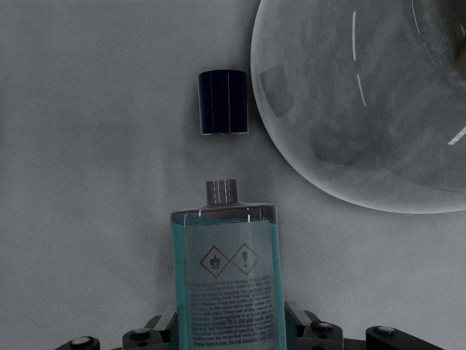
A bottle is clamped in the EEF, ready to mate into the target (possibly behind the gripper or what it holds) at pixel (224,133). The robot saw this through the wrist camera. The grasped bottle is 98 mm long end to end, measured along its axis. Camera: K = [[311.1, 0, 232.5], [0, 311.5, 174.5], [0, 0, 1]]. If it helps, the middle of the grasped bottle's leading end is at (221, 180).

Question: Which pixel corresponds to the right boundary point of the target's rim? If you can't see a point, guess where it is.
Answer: (241, 132)
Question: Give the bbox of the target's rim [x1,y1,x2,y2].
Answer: [208, 132, 240, 134]
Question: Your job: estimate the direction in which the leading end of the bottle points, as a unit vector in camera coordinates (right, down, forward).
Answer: [-0.07, -1.00, 0.05]
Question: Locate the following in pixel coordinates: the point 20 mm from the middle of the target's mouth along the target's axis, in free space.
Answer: (227, 175)
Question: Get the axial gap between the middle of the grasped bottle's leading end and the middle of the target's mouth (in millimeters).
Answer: 21.9 mm
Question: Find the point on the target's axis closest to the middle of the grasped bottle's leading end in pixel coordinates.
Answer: (227, 179)
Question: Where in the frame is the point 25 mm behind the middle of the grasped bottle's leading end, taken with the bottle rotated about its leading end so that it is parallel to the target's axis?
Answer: (224, 232)
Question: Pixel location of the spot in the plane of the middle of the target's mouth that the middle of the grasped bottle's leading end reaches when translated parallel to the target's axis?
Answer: (218, 133)
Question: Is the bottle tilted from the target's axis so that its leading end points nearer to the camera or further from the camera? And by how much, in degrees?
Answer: Further, 8°
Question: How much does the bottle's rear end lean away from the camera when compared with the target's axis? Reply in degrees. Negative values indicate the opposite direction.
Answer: -8
